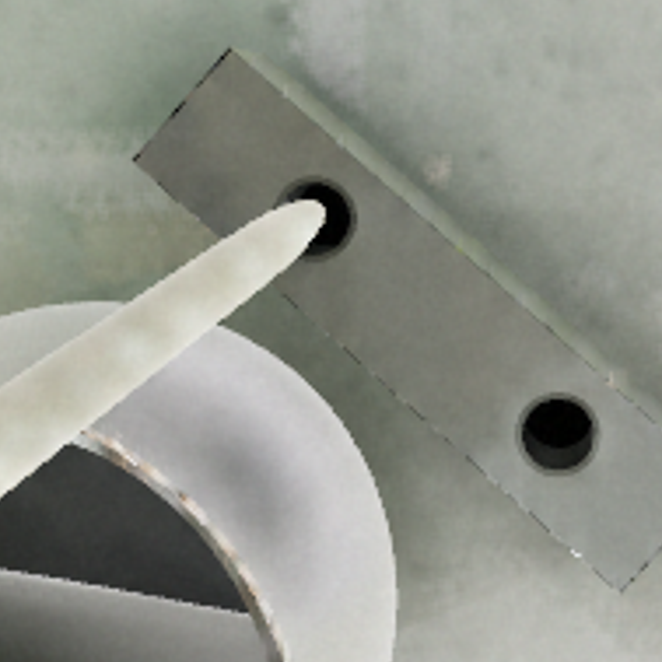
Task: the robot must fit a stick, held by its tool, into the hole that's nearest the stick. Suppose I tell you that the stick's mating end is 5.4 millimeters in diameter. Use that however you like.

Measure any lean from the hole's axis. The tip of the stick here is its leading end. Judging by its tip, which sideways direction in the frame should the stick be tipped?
Left
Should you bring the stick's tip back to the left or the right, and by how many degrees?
The left, 8°
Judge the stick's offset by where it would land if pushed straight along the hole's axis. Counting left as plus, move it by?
8.9 mm
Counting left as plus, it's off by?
-8.9 mm
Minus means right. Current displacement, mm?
-8.9 mm
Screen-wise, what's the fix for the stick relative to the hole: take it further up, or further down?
Take it further down on the screen.
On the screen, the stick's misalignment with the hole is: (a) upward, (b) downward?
(a) upward
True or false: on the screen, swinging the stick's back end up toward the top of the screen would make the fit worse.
False
